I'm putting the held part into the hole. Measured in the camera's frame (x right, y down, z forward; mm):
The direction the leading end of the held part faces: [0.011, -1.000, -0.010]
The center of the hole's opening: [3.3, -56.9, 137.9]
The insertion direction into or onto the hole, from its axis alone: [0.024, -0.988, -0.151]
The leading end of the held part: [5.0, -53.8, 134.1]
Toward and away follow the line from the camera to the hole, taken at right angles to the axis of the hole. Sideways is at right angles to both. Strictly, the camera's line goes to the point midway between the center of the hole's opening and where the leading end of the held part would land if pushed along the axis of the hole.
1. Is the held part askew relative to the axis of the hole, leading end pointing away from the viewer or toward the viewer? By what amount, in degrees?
8° away
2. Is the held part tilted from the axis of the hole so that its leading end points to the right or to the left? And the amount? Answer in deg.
1° left
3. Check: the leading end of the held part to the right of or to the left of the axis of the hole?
right
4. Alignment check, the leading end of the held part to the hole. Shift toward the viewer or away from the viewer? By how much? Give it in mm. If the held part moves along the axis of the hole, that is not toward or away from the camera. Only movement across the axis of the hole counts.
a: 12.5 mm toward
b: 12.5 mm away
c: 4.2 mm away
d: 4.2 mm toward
c
